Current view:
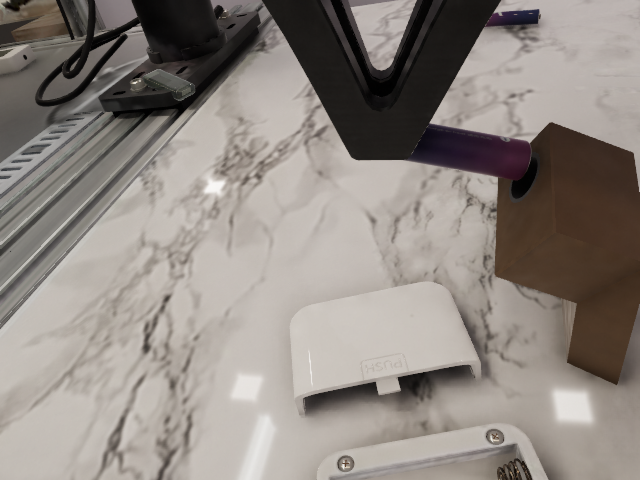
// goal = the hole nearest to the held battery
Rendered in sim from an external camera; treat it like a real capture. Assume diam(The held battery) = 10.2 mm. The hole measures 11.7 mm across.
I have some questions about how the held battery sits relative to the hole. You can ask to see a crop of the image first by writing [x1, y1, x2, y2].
[310, 50, 550, 290]
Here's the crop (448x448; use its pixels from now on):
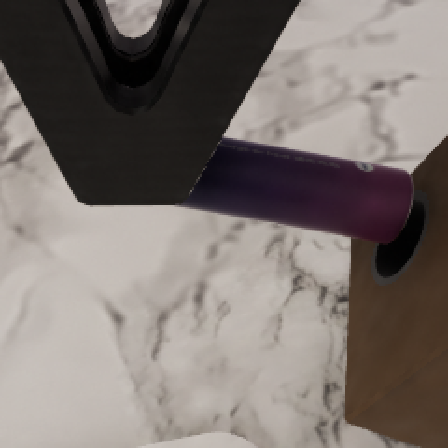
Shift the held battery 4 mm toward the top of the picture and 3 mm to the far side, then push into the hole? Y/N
No. That move goes the wrong way. Swing the held battery's rear end 9° toward the top of the picture and 2° to the near side, pivoting on its leading end. Shift the held battery 4 mm toward the bottom of the picture and 3 mm to the far side. Then slide it straight in.
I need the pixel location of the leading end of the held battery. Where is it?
[399, 207]
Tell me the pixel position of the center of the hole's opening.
[399, 238]
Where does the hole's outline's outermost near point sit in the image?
[417, 245]
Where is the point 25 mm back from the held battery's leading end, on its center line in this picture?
[219, 175]
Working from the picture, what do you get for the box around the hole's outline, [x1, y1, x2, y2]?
[375, 198, 424, 277]
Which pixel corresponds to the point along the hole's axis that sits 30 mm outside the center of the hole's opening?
[202, 167]
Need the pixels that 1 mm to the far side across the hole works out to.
3.1
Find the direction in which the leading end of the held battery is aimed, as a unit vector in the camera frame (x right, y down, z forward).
[0.98, 0.17, 0.02]
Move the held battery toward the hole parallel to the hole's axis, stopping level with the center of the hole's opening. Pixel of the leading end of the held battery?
[420, 215]
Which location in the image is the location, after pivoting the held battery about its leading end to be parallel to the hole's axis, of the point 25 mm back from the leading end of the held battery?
[230, 146]
